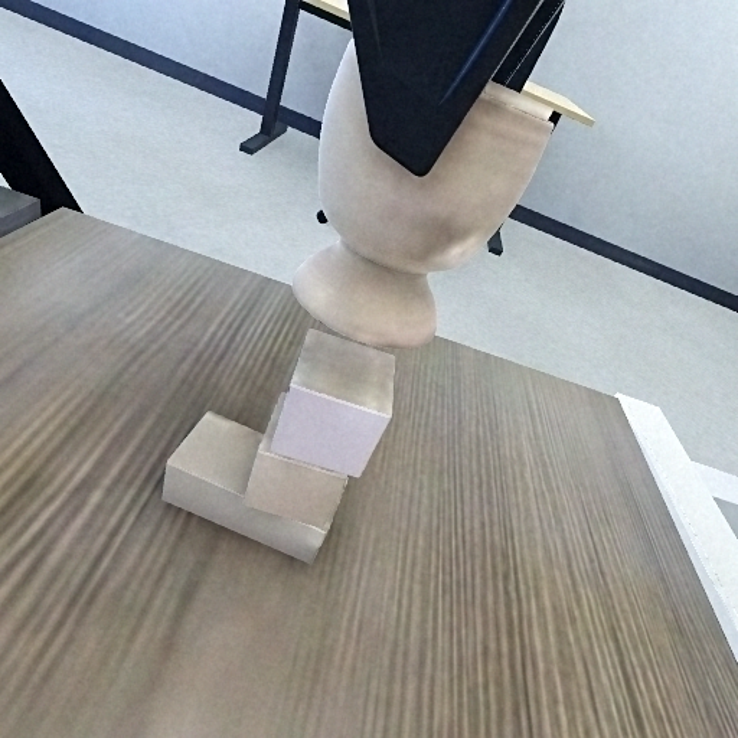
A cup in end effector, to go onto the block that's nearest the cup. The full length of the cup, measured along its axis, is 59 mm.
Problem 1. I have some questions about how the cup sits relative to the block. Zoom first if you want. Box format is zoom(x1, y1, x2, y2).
zoom(190, 140, 550, 500)
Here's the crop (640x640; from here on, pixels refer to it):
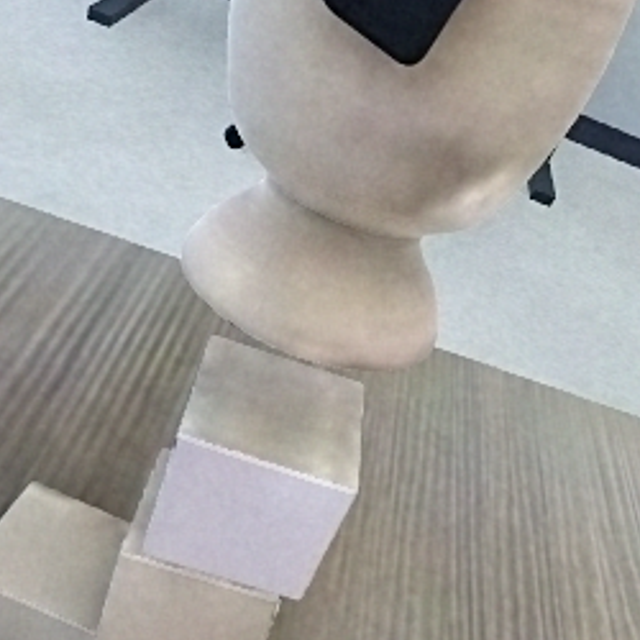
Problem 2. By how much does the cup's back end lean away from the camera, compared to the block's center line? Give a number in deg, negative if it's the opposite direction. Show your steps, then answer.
If it were straight, the cup would be seen about 60° from end-on
It's seen about 65° from end-on
Its back end leans 65 - 60 = 5° farther from the camera, so its bottom points closer to the camera
So: 5
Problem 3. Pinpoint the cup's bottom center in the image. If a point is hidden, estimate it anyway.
[309, 295]
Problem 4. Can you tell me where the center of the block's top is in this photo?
[282, 404]
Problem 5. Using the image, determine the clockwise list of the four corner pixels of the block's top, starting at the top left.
[212, 329], [368, 382], [361, 490], [177, 431]
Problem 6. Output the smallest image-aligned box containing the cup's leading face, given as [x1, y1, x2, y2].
[179, 228, 431, 374]
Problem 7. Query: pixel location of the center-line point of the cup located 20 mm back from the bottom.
[356, 174]
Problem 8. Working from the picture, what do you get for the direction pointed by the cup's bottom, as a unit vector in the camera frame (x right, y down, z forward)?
[-0.34, 0.79, 0.52]
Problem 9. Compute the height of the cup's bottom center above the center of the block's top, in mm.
20.7
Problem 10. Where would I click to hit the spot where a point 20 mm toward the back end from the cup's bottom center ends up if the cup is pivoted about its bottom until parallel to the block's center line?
[356, 179]
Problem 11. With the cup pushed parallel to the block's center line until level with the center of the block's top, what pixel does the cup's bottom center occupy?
[269, 395]
